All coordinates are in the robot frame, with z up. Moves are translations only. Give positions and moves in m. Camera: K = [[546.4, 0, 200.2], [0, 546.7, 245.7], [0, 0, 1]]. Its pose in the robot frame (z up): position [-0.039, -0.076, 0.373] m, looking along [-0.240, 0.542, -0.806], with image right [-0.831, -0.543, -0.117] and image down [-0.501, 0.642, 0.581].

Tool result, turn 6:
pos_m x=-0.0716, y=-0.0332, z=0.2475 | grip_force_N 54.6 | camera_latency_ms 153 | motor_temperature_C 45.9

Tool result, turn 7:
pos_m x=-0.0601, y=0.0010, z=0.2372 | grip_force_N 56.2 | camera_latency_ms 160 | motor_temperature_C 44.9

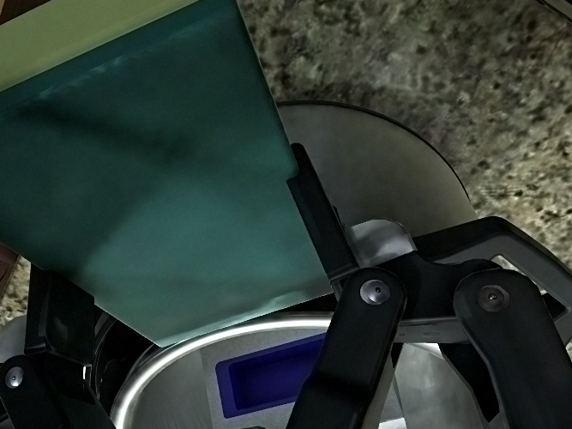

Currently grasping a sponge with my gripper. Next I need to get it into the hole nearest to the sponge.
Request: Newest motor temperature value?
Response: 44.9 C

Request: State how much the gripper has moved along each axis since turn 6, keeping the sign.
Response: x=0.0115, y=0.0342, z=-0.0103

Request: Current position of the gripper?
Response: x=-0.0601, y=0.0010, z=0.2372

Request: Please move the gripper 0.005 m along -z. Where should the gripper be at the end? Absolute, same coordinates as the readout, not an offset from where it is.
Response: x=-0.0601, y=0.0010, z=0.2322
